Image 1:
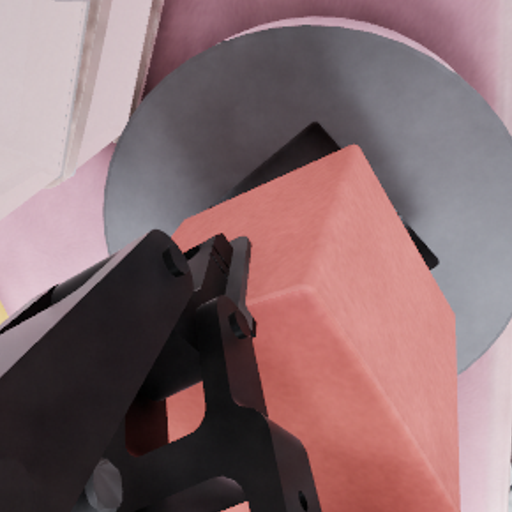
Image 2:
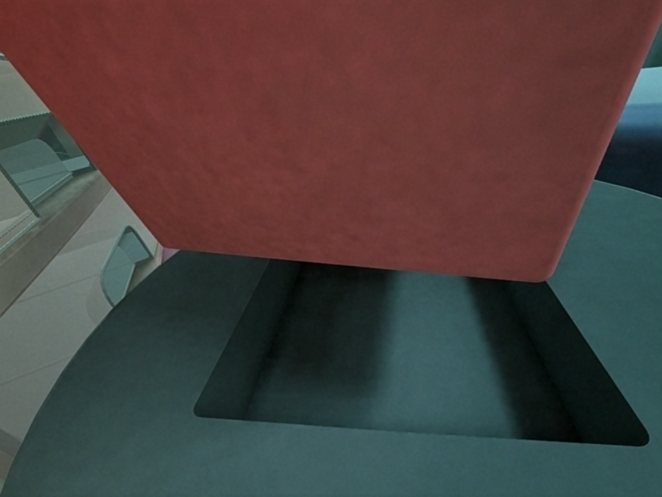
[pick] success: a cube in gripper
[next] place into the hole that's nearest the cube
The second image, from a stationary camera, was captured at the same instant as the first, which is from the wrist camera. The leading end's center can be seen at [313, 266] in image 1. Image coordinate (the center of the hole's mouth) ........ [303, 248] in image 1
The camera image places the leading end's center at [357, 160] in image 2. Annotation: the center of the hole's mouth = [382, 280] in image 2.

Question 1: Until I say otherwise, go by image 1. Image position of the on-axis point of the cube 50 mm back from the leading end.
[275, 374]
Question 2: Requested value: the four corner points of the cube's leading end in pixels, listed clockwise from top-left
[181, 220], [357, 139], [457, 316], [280, 360]
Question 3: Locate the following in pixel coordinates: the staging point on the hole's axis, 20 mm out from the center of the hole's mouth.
[299, 273]
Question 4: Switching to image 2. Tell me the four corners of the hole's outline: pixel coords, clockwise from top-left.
[288, 224], [493, 202], [657, 447], [187, 420]
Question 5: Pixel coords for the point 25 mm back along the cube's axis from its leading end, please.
[336, 40]
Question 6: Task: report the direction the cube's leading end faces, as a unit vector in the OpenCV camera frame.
[0.21, 0.71, 0.67]
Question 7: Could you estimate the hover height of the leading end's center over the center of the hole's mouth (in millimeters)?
30 mm
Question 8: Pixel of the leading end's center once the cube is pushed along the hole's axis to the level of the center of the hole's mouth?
[372, 258]
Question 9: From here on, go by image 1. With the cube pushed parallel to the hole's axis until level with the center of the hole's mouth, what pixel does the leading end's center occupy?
[318, 228]
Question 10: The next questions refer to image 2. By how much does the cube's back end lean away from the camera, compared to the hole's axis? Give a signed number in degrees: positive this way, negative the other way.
-10
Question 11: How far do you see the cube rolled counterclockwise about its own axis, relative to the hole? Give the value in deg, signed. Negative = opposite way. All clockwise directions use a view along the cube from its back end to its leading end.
-11
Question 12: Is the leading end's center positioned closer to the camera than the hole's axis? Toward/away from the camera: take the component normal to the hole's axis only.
No
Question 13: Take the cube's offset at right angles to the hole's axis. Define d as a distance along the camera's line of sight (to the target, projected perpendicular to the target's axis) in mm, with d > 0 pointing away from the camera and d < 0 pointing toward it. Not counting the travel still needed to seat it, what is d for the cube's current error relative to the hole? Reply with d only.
11
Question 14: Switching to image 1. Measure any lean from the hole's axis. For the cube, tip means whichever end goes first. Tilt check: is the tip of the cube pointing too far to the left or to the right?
right
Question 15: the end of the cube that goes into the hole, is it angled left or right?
right
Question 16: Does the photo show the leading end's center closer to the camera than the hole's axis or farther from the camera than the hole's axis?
Closer
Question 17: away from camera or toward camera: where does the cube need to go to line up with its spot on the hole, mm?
away from camera, 10 mm
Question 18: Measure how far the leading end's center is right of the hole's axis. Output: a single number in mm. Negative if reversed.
4
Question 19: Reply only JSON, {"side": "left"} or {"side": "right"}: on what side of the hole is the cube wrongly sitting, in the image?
{"side": "right"}
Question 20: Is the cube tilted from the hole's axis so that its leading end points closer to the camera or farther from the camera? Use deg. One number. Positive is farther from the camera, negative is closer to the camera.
-8
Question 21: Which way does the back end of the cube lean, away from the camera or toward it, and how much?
Away from the camera, 8 degrees.
